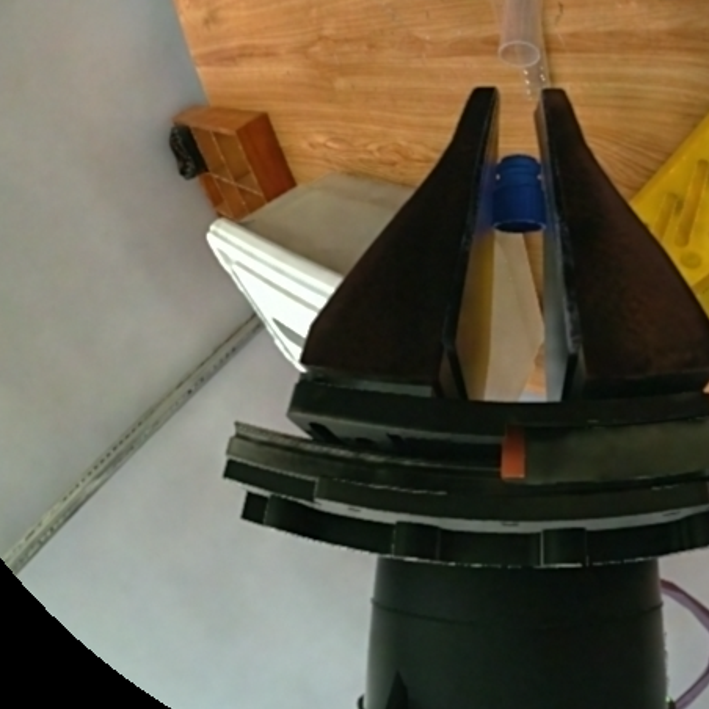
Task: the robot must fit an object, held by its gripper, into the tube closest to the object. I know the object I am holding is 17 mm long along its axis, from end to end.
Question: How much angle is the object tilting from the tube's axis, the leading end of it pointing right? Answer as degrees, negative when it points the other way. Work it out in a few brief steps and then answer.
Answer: Leading end at [518, 161]
10 mm back along its center line: [518, 200]
If it were straight, that would be at [516, 199]
The difference has a component of 2.9 px right
At about 4.21 px/mm, that's 2.9 / 4.21 = 0.7 mm
Its tail end leans asin(0.7 / 10) = 4° that way, so its leading end points left
So: -4
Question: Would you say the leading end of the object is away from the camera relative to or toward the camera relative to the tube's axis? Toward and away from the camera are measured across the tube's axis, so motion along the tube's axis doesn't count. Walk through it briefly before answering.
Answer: Leading end at [518, 161], tube at [519, 54]
Gap along the axis ≈ 35.2 mm
Pushed straight in, it lands at [526, 46]
Its miss has a component of 9.2 px toward the camera
Scale that way ≈ 2.07 px/mm
Offset = 9.2 / 2.07 = 4.4 mm
So: Toward
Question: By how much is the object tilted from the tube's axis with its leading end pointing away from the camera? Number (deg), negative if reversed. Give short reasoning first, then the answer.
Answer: Leading end at [518, 161]
10 mm back along its center line: [518, 200]
If it were straight, that would be at [516, 199]
The difference has a component of 0.1 px away from the camera
At about 1.3 px/mm, that's 0.1 / 1.3 = 0.1 mm
Its tail end leans asin(0.1 / 10) = 1° that way, so its leading end points toward the camera
So: -1
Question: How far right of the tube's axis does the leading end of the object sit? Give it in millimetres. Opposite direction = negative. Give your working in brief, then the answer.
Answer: Leading end at [518, 161], tube at [519, 54]
Gap along the axis ≈ 35.2 mm
Pushed straight in, it lands at [526, 46]
Its miss has a component of 6.7 px right
Scale that way ≈ 3.49 px/mm
Offset = 6.7 / 3.49 = 1.9 mm
So: +1.9
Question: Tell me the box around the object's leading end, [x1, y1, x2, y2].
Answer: [496, 152, 540, 169]
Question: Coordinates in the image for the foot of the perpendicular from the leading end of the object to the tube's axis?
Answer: [510, 167]
